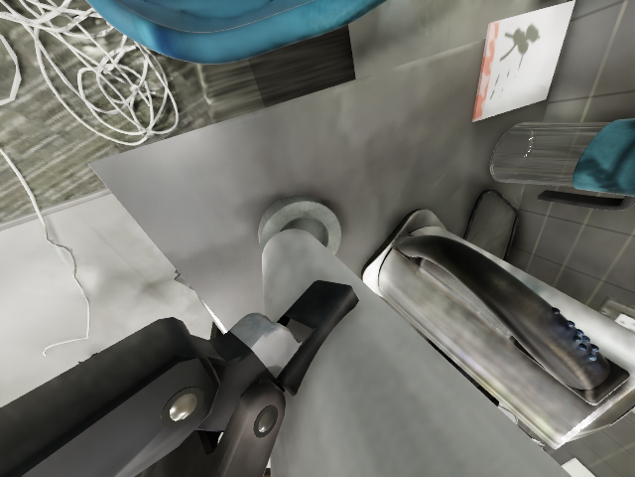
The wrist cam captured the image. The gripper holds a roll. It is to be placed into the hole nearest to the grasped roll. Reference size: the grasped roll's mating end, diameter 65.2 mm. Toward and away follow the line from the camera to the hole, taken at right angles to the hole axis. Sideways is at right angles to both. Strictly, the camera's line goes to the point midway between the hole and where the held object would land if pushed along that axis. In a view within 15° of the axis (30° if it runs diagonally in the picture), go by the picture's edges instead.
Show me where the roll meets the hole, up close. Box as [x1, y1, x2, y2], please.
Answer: [130, 117, 490, 477]
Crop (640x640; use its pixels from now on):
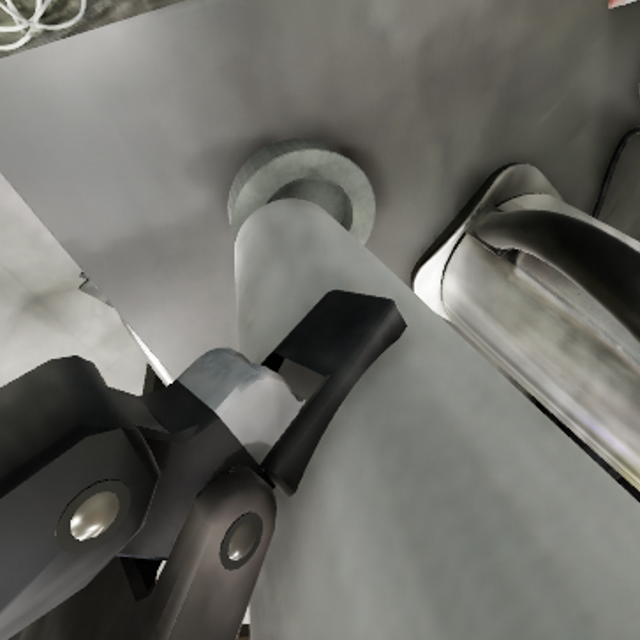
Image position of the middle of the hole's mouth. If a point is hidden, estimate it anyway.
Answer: [308, 222]
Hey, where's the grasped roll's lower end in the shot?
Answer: [289, 250]
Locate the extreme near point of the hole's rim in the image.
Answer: [288, 182]
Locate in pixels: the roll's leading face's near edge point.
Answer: [264, 204]
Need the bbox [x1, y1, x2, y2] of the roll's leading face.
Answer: [234, 198, 340, 298]
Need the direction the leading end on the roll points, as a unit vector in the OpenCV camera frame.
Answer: [-0.28, -0.25, 0.93]
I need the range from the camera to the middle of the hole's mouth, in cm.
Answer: 23.6 cm
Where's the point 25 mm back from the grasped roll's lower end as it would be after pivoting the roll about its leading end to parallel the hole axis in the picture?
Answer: [299, 272]
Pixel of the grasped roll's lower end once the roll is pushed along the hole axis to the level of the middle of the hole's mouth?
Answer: [281, 231]
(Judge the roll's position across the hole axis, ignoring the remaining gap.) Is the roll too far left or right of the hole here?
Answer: left
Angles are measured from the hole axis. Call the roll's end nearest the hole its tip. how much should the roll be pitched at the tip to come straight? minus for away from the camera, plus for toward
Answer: +11°
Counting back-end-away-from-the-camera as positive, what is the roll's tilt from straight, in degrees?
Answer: -11 degrees
